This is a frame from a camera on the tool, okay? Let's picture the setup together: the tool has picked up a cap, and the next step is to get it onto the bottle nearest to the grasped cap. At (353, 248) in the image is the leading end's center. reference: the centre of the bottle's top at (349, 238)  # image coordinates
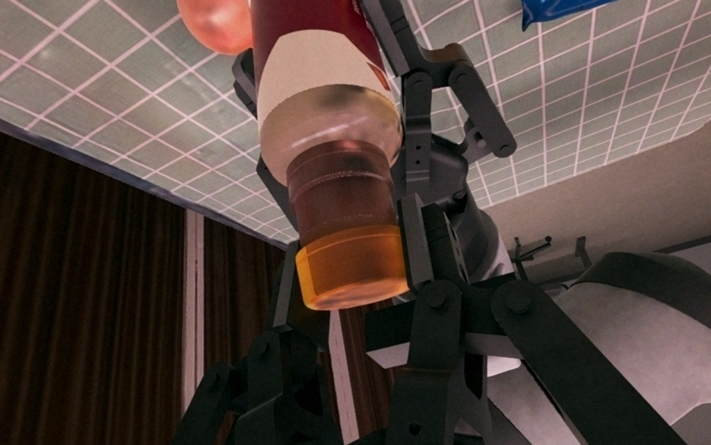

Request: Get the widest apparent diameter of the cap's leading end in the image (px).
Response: 116 px
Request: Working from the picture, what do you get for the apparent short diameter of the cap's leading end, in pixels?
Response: 35 px
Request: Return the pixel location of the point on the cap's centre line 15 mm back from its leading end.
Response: (362, 291)
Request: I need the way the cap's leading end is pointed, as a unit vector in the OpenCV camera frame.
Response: [-0.21, -0.91, 0.36]
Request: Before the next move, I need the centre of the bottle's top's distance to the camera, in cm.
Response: 13.2 cm
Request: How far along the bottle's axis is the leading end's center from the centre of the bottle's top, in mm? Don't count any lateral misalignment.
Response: 4 mm
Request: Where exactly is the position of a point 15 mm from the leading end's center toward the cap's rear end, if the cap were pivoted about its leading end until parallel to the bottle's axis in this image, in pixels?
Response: (361, 290)
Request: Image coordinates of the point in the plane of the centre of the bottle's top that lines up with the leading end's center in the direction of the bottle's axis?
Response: (351, 238)
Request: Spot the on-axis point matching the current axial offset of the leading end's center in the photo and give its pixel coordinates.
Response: (351, 248)
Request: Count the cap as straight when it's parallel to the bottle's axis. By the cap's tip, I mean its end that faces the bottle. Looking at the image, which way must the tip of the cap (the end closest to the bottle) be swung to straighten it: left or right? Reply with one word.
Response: right
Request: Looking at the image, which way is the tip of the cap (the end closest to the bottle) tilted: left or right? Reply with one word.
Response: left
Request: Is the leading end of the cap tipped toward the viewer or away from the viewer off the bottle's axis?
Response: toward
